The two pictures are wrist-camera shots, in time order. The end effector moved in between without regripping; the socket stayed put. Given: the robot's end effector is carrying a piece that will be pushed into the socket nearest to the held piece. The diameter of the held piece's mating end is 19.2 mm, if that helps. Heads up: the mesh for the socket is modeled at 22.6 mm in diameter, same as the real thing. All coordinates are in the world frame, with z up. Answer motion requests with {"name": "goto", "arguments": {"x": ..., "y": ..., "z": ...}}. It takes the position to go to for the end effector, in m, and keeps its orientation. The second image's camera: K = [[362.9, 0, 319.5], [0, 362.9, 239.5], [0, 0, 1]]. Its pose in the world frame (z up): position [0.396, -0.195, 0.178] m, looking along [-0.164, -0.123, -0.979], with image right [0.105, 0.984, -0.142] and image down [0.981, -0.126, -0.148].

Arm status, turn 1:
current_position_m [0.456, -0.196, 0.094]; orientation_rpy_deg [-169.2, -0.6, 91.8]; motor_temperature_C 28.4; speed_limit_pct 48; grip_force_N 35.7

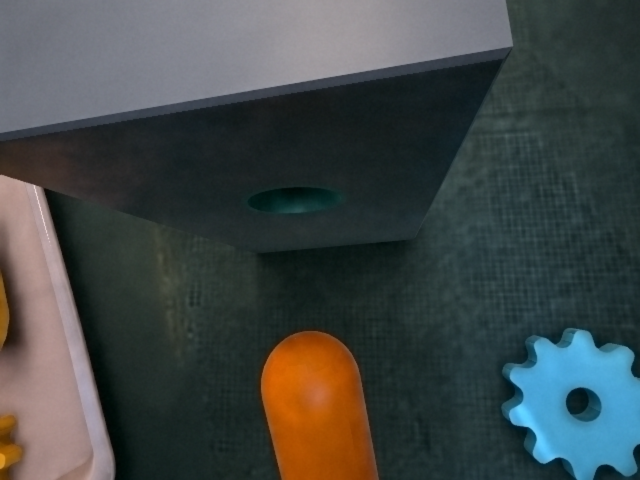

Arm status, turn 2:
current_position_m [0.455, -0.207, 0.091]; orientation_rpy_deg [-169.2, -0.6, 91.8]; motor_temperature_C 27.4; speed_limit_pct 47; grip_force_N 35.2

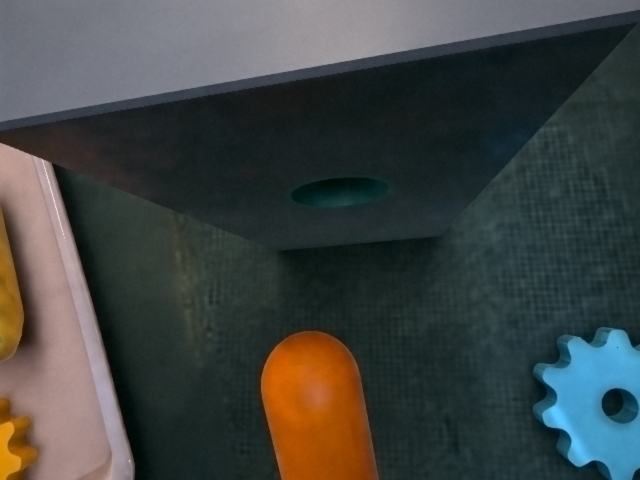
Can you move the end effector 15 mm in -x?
{"name": "goto", "arguments": {"x": 0.440, "y": -0.207, "z": 0.091}}
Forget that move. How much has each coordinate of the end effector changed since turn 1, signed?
[-0.001, -0.011, -0.003]
